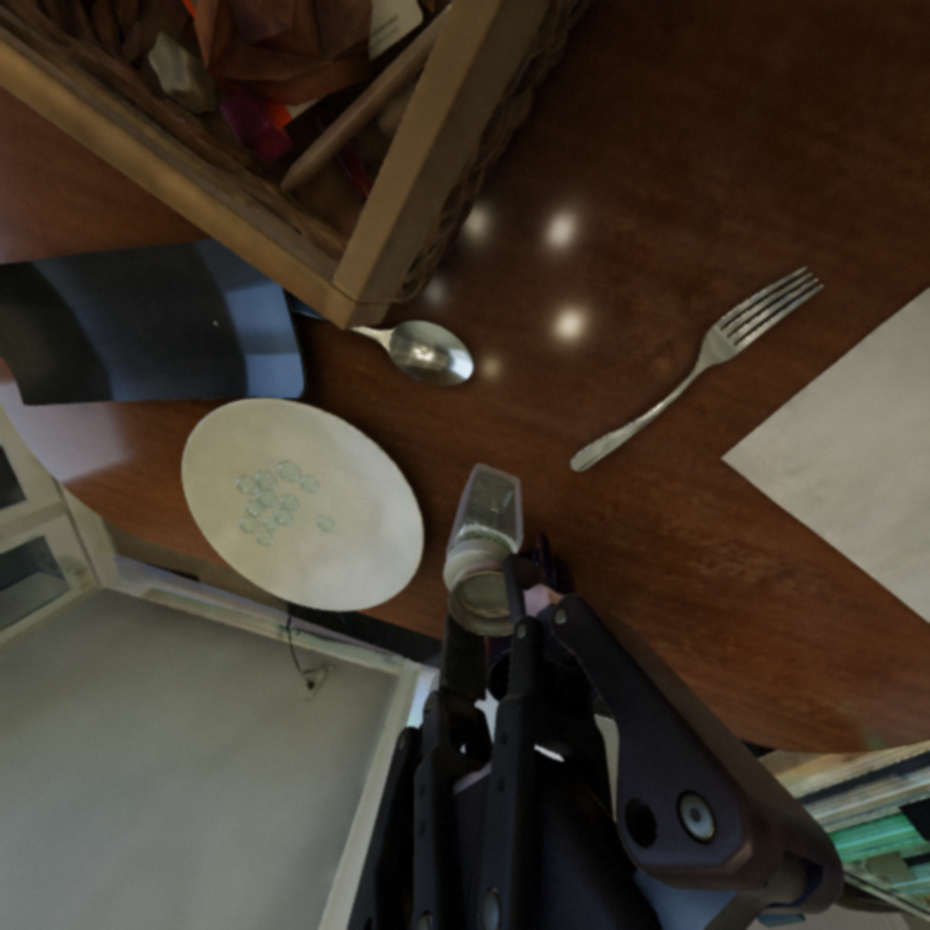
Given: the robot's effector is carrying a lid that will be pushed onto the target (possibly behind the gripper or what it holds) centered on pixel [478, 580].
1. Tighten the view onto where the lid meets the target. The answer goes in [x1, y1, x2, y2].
[400, 470, 600, 670]
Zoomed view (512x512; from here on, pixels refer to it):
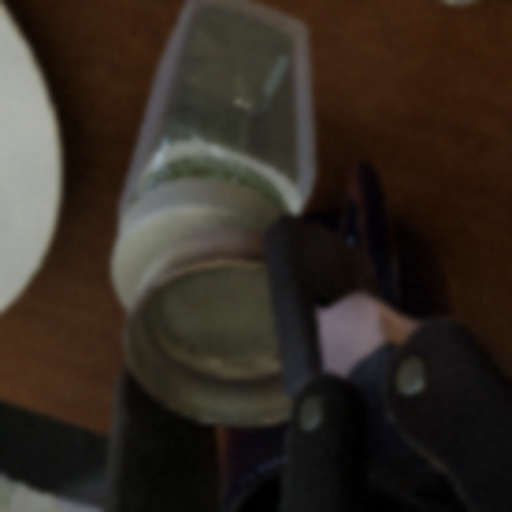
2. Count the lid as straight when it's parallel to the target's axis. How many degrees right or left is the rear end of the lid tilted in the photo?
3° right.
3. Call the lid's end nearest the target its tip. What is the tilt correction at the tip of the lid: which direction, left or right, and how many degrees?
Right, 3°
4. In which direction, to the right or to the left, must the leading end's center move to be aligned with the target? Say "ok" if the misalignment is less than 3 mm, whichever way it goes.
Left
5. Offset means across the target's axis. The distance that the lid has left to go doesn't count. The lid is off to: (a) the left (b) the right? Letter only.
b
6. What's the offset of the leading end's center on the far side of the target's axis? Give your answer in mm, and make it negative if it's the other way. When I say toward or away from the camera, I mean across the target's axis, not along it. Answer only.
-1.6
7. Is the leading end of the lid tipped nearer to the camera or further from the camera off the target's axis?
Further
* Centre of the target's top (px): [202, 283]
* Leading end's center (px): [234, 305]
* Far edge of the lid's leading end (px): [227, 376]
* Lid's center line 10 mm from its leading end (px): [235, 344]
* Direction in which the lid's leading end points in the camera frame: [0.08, -0.39, 0.92]
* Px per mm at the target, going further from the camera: 3.4
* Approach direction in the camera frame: [0.13, -0.42, 0.90]
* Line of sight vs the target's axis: 46°
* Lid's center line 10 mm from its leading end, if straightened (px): [232, 345]
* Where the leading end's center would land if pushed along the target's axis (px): [236, 282]
